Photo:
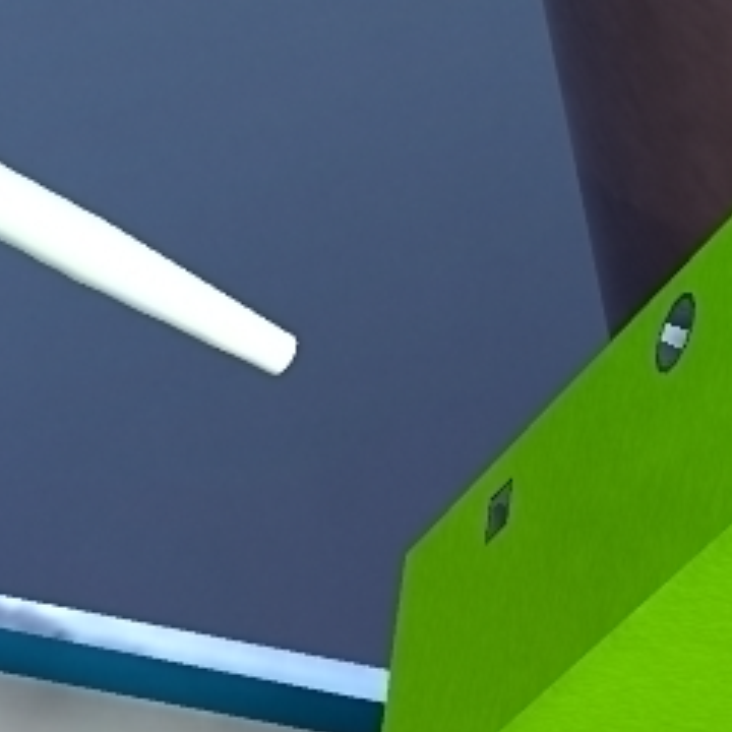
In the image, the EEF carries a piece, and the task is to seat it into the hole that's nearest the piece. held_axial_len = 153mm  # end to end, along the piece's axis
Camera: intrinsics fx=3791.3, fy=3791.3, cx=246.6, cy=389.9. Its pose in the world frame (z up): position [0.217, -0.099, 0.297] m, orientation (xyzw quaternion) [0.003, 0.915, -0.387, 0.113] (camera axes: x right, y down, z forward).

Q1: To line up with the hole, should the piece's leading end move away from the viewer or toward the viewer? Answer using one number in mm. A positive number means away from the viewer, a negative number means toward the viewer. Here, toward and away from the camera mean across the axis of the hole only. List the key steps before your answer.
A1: Leading end at (288, 357), hole at (675, 332)
Gap along the axis ≈ 27.7 mm
Pushed straight in, it lands at (617, 465)
Its miss has a component of 12.6 px away from the viewer
Scale that way ≈ 4.37 px/mm
Offset = 12.6 / 4.37 = 2.9 mm
So: -2.9
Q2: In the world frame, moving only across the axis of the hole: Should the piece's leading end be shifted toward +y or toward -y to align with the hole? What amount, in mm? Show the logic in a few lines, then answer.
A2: Move toward the bottom of the picture ≈ -11.1 mm, along [0.40, 0.67, -0.63]
Move away from the viewer ≈ -2.9 mm, along [0.40, -0.74, -0.54]
y: -11.1 × 0.67 + -2.9 × -0.74 = -5.3 mm
So: 5.3 mm -y
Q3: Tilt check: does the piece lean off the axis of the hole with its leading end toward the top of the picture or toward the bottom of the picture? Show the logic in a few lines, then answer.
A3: Leading end at (288, 357)
20 mm back along its center line: (68, 238)
If it were straight, that would be at (41, 277)
The difference has a component of 45.7 px toward the top of the picture
At about 13.48 px/mm, that's 45.7 / 13.48 = 3.4 mm
Its back end leans asin(3.4 / 20) = 10° that way, so its leading end points toward the bottom of the picture
So: down
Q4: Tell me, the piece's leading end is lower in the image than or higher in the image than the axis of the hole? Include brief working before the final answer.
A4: Leading end at (288, 357), hole at (675, 332)
Gap along the axis ≈ 27.7 mm
Pushed straight in, it lands at (617, 465)
Its miss has a component of 144.5 px toward the bottom of the picture
Scale that way ≈ 12.96 px/mm
Offset = 144.5 / 12.96 = 11.1 mm
So: lower
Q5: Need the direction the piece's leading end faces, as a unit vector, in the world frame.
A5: [-0.67, -0.04, -0.74]
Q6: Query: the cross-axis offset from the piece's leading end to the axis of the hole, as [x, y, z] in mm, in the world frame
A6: [-5.6, -5.3, 8.5]
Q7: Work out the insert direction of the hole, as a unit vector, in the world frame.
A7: [-0.82, -0.04, -0.57]
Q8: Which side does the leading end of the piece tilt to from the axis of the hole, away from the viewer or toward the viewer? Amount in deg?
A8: 9° away
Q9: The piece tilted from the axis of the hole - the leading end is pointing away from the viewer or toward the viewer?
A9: away
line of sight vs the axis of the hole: 70°
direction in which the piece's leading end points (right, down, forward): [0.81, 0.44, 0.39]
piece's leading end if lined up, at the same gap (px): (343, 220)
